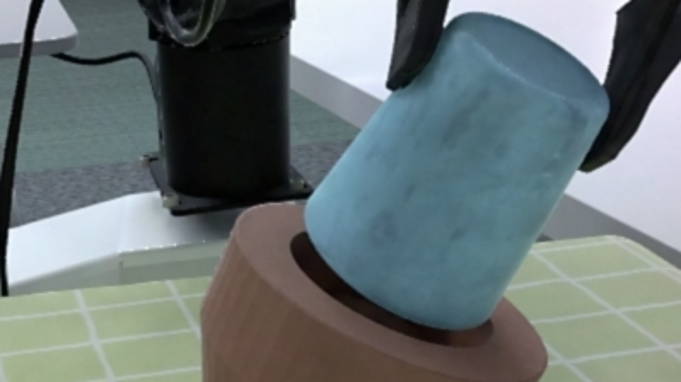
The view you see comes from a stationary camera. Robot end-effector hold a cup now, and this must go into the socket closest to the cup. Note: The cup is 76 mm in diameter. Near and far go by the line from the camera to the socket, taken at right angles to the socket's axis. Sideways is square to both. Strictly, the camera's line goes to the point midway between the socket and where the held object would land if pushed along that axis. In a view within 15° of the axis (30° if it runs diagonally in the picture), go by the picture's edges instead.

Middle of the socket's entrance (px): x=391, y=285
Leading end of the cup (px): x=399, y=255
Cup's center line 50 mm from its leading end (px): x=477, y=142
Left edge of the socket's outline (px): x=292, y=237
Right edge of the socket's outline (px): x=493, y=334
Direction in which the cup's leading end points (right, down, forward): [-0.37, 0.68, 0.64]
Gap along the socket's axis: 8 mm
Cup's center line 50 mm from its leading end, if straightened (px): x=465, y=127
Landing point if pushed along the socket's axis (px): x=389, y=275
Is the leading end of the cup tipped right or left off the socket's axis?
Left
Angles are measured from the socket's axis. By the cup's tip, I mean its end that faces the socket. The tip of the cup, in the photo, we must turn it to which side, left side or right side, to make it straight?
right
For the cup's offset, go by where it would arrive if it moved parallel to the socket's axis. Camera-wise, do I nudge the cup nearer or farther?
nearer
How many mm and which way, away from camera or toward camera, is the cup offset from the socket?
8 mm away from the camera.
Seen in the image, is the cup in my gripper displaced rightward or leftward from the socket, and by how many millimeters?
Leftward, 2 mm
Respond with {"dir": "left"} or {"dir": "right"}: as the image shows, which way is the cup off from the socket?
{"dir": "left"}
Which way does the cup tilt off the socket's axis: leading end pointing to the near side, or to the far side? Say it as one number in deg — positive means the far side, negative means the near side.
+9.5
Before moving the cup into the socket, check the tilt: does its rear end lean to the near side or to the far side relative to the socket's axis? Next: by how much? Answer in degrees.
Near side, 9.5°
